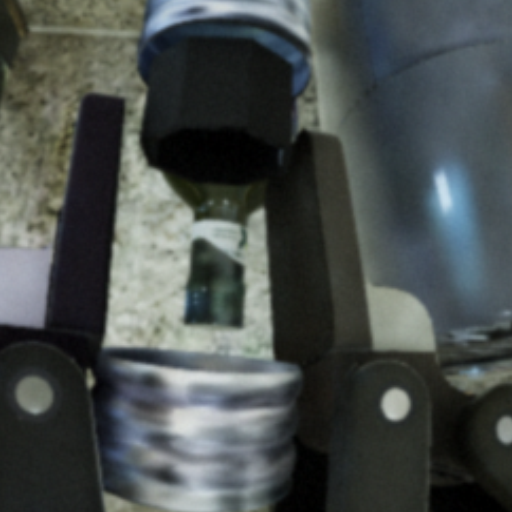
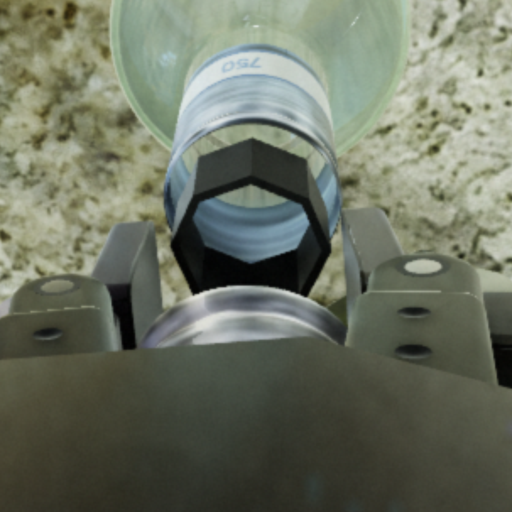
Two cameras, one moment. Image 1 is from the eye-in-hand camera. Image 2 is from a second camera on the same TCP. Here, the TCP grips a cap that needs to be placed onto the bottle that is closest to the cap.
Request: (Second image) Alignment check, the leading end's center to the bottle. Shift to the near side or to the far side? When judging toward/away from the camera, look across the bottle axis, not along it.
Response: near side

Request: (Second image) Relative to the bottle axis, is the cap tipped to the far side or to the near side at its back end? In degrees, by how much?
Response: far side, 8°

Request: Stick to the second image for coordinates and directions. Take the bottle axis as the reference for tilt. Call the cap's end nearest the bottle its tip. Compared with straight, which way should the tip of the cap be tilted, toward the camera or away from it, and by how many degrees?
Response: Away from the camera, 8°

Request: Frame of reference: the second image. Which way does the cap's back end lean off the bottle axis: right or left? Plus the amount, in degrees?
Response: right, 2°

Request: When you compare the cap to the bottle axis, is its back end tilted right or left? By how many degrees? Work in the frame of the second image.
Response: right, 2°
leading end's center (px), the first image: (197, 359)
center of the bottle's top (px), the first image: (216, 158)
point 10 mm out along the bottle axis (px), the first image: (211, 220)
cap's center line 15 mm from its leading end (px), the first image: (188, 459)
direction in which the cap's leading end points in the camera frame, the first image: [0.09, -0.94, 0.34]
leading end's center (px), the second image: (248, 375)
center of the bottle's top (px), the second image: (250, 248)
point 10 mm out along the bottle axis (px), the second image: (249, 281)
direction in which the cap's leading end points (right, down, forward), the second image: [0.09, -0.48, 0.87]
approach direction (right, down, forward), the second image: [0.13, -0.36, 0.92]
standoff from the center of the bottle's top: 30.5 mm
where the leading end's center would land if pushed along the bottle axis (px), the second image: (251, 259)
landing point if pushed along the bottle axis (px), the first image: (214, 163)

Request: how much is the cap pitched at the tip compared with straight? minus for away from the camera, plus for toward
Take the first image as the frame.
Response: +8°

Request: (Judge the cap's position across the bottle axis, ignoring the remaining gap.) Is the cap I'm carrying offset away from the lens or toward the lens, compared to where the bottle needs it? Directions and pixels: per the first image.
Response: It's offset away from the lens.

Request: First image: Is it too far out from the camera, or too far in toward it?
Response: Too far out from the camera, 1.9 mm.
